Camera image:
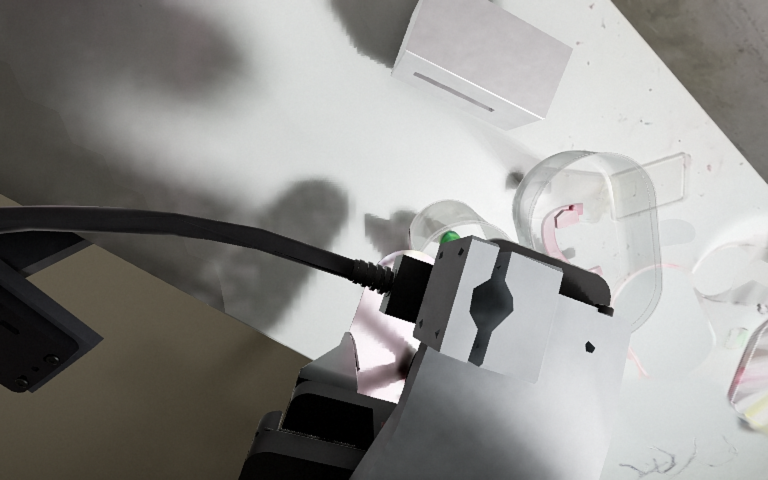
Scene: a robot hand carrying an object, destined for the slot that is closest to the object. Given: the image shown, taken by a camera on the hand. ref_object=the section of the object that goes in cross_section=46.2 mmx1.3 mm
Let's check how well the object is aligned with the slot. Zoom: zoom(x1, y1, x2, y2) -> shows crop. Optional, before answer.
zoom(240, 0, 710, 470)
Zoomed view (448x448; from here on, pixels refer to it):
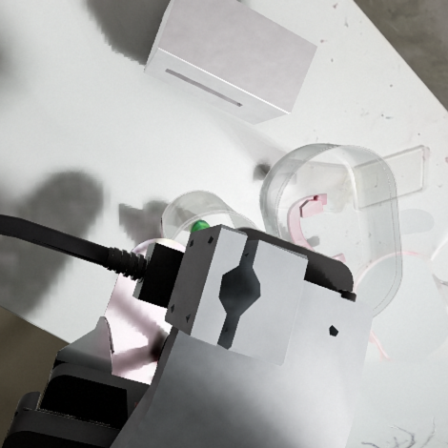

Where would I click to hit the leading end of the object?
[172, 240]

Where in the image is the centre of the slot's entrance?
[204, 88]

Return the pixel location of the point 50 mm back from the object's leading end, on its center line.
[144, 316]

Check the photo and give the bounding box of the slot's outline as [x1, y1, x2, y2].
[165, 69, 242, 106]

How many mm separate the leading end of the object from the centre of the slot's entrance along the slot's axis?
90.9 mm

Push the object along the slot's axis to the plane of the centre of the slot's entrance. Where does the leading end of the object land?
[229, 94]

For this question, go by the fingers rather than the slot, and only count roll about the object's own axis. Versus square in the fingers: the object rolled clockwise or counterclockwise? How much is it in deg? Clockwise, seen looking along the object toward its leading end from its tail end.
clockwise, 2°

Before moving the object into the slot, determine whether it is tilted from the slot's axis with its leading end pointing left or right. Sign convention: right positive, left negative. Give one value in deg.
-1
